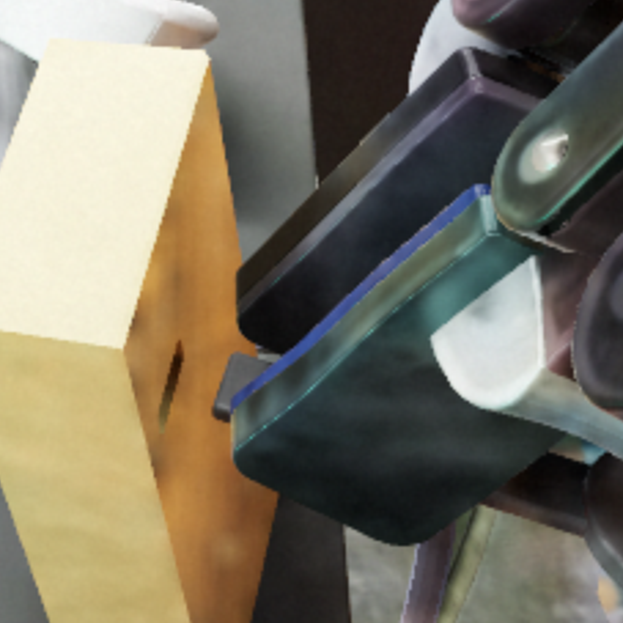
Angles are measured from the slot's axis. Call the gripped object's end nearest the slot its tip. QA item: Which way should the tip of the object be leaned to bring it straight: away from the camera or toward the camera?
The tip should be leaned 10° away from the camera.
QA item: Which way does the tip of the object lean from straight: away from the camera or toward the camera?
The tip leans 10° toward the camera.
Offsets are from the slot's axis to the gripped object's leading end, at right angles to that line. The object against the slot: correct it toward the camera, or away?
toward the camera
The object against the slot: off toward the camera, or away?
away
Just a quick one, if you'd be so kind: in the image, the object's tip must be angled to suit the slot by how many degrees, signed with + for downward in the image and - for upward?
+9°
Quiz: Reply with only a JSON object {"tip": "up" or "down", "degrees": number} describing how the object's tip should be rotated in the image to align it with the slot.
{"tip": "down", "degrees": 9}
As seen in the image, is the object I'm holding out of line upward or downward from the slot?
upward
